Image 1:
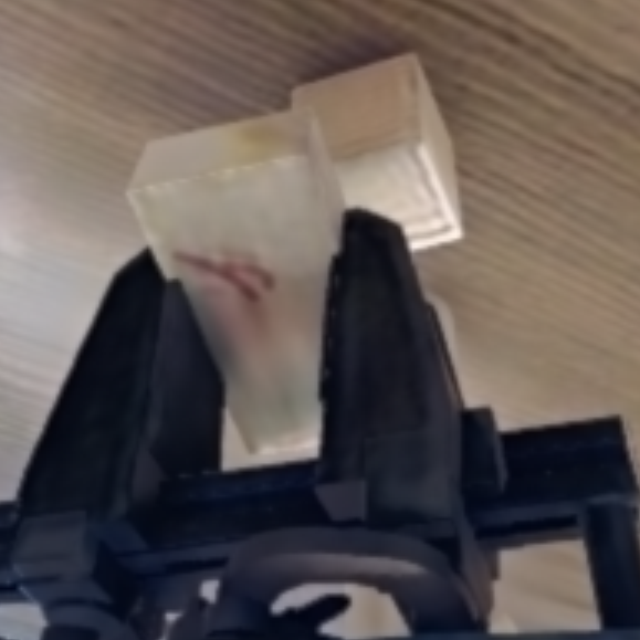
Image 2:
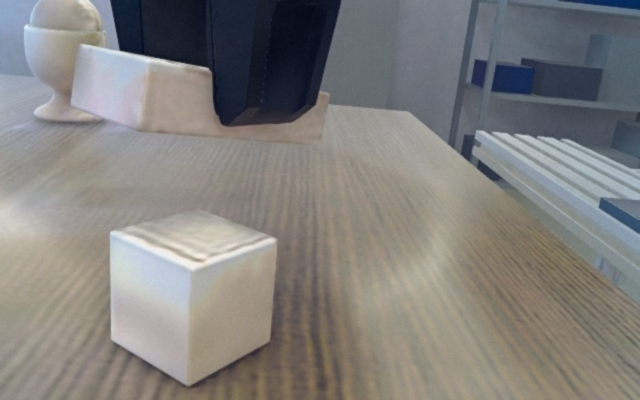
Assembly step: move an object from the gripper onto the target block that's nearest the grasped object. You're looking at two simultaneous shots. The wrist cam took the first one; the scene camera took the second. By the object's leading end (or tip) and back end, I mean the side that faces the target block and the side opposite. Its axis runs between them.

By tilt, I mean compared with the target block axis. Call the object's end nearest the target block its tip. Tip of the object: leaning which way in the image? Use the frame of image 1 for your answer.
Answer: Right
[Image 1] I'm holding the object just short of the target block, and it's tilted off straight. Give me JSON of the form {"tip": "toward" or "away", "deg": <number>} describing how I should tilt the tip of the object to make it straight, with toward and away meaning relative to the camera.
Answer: {"tip": "toward", "deg": 8}
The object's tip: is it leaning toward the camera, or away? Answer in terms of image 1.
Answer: away
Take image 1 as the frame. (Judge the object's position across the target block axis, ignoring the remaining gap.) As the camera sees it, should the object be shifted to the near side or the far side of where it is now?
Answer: the far side
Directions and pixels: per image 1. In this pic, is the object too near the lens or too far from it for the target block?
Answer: Too near
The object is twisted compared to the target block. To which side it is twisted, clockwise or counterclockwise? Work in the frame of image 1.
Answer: Clockwise
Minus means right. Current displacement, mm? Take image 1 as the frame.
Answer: 17 mm
